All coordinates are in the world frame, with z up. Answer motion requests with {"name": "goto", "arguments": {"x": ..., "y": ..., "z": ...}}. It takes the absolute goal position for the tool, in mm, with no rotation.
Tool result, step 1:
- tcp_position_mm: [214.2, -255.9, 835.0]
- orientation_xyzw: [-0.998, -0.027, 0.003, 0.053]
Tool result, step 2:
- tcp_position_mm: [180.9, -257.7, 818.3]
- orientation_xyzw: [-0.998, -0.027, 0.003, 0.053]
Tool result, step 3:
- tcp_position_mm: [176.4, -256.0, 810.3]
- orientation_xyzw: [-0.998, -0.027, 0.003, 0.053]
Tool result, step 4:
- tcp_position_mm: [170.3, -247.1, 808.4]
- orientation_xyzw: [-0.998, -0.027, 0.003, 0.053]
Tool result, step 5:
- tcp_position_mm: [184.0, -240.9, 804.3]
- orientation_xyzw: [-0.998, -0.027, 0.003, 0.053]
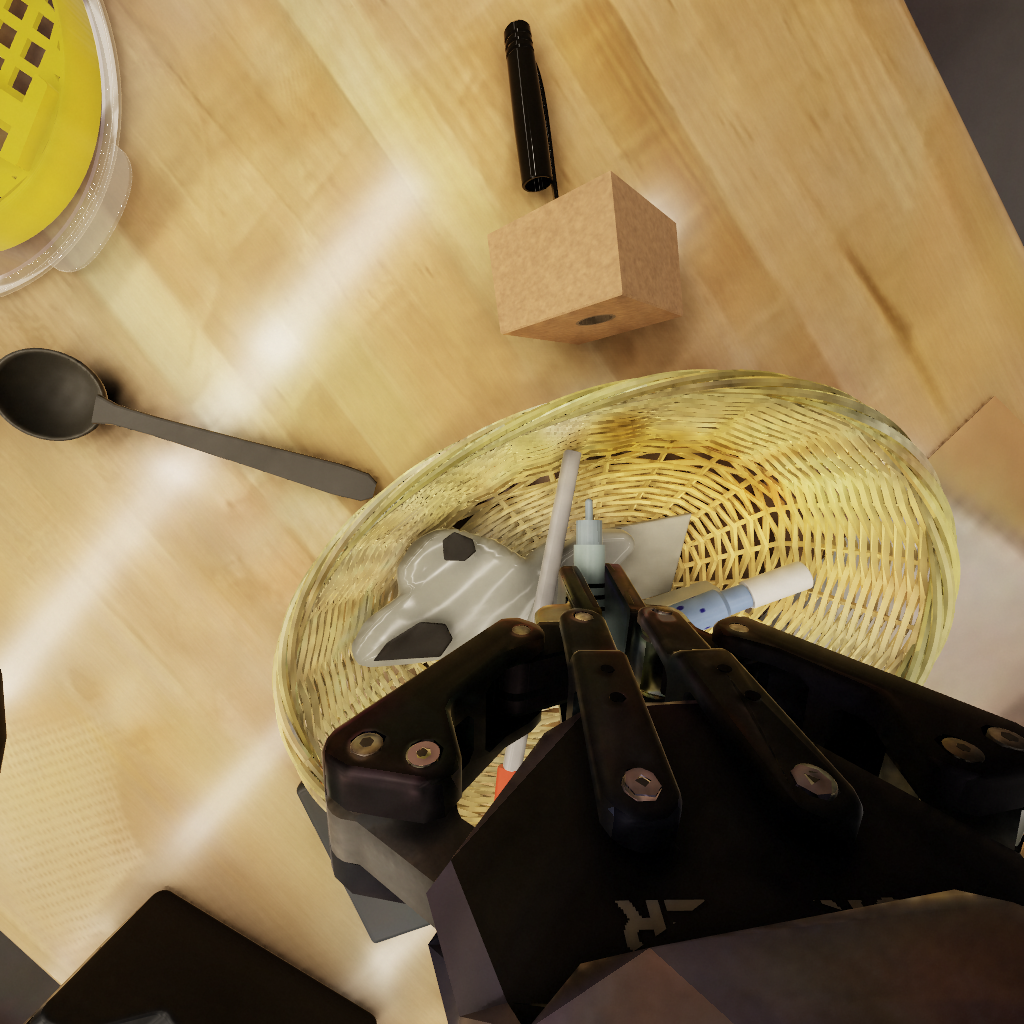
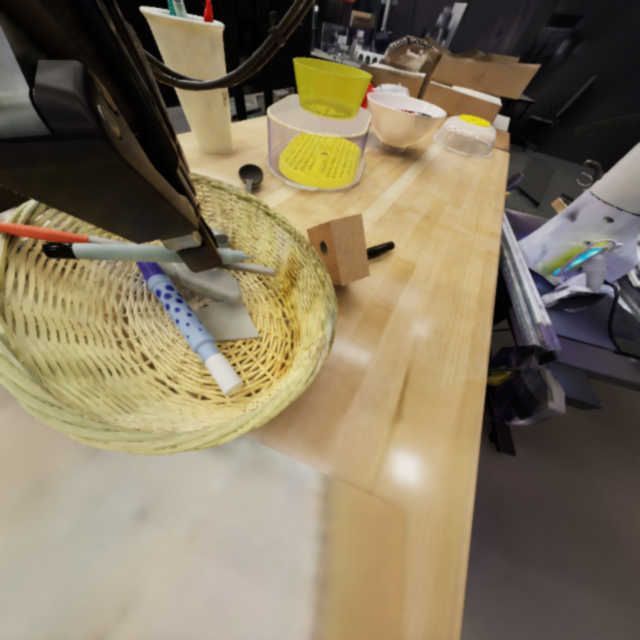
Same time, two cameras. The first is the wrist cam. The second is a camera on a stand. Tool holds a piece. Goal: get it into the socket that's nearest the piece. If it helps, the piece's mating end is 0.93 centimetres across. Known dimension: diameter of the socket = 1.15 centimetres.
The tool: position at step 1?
[214.2, -255.9, 835.0]
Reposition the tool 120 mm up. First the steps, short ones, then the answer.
Now at [184.0, -240.9, 804.3]
Move by [0.0, 0.0, 120.0]
x: 184.0 + 0.0 = 184.0
y: -240.9 + 0.0 = -240.9
z: 804.3 + 120.0 = 924.3
So: {"name": "goto", "arguments": {"x": 184.0, "y": -240.9, "z": 924.3}}
